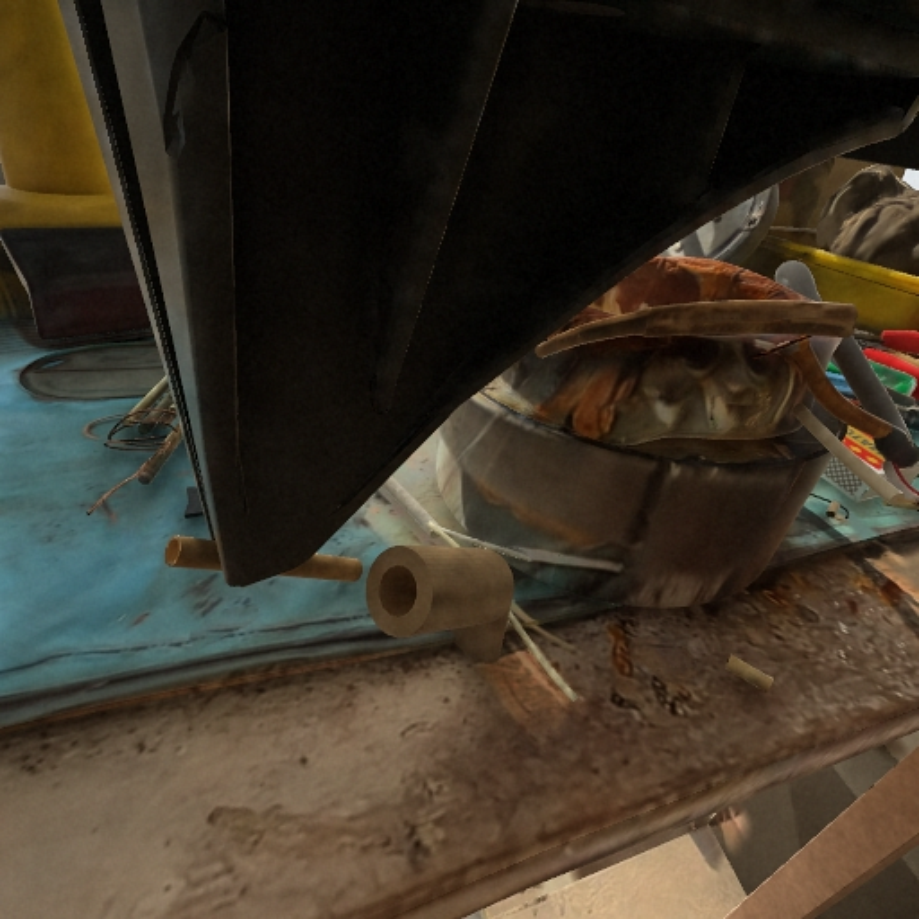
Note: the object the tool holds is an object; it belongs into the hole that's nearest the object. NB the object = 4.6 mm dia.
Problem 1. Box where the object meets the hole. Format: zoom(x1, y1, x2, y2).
zoom(290, 470, 470, 650)
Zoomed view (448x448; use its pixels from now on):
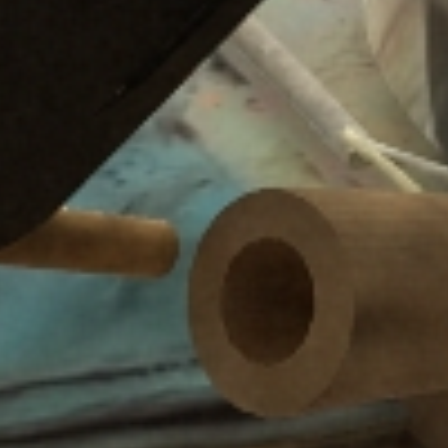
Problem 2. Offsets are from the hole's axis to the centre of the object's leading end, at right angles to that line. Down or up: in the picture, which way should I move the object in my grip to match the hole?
down
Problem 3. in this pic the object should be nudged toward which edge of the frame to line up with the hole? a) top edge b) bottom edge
b
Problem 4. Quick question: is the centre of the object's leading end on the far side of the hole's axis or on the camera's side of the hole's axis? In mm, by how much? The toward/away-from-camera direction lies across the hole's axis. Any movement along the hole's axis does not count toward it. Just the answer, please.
Far side, 9.8 mm
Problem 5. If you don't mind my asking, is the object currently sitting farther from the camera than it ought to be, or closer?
farther
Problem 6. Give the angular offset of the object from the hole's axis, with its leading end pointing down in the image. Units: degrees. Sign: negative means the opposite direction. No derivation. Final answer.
5
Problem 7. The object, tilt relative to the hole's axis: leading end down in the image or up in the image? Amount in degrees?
Down, 5°
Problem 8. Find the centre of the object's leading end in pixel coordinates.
(159, 249)
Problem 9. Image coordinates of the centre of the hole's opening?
(266, 300)
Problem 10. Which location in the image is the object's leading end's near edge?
(179, 248)
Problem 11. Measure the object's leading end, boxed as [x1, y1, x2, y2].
[139, 221, 179, 278]
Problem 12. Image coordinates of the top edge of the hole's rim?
(265, 236)
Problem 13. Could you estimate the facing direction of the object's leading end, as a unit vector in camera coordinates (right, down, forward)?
[0.58, 0.24, 0.77]
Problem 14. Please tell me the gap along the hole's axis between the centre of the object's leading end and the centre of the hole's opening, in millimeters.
1.6 mm
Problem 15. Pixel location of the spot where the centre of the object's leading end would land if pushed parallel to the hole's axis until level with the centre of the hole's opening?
(174, 249)
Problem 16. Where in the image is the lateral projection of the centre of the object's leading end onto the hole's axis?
(252, 301)
